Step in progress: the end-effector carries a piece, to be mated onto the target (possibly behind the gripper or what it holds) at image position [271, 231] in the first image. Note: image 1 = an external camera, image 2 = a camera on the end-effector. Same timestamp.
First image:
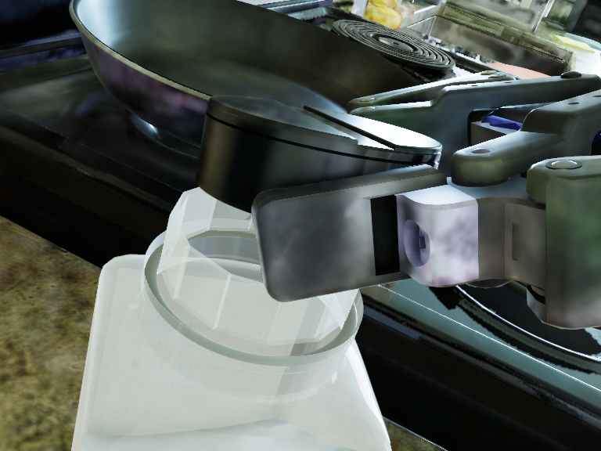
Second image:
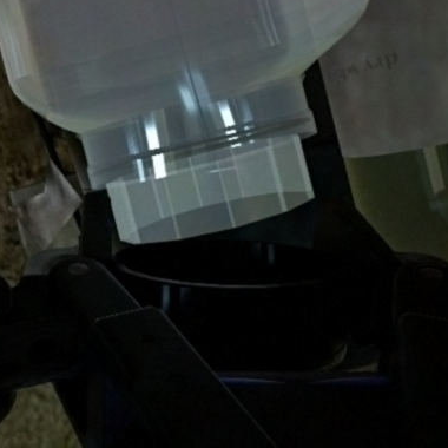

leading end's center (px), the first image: (309, 199)
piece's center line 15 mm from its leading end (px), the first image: (322, 137)
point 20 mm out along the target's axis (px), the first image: (294, 158)
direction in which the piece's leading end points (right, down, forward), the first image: [-0.20, 0.95, 0.26]
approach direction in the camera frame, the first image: [-0.28, 0.84, 0.47]
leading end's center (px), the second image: (224, 259)
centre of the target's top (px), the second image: (215, 215)
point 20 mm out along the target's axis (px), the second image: (235, 292)
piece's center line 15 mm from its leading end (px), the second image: (224, 321)
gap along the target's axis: 9.6 mm
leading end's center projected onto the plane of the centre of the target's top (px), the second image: (214, 220)
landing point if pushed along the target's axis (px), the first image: (298, 232)

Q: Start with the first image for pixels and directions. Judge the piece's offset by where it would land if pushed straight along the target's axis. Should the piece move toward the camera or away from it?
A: toward

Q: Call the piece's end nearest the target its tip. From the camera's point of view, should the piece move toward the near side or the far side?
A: Toward the near side.

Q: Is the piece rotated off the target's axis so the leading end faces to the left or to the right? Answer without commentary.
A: right

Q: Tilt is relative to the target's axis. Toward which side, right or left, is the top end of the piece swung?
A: left

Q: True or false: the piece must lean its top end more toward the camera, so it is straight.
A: True
